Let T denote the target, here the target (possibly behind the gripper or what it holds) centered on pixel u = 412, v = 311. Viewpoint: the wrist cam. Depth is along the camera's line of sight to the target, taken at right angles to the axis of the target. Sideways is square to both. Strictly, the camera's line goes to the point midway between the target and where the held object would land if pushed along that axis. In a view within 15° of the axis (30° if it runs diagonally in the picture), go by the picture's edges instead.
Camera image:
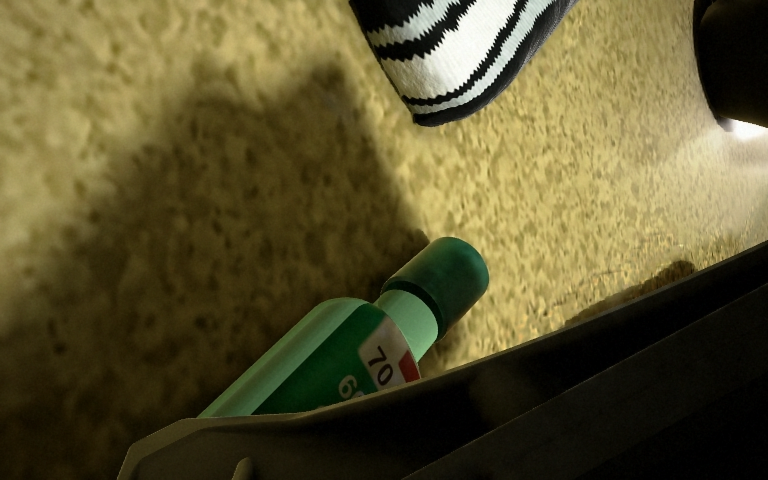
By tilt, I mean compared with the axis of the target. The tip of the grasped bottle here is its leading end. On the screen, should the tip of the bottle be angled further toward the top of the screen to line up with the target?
No
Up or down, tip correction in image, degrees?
Down 3°
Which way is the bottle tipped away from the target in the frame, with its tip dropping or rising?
rising
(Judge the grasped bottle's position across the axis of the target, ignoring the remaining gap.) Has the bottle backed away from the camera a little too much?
No
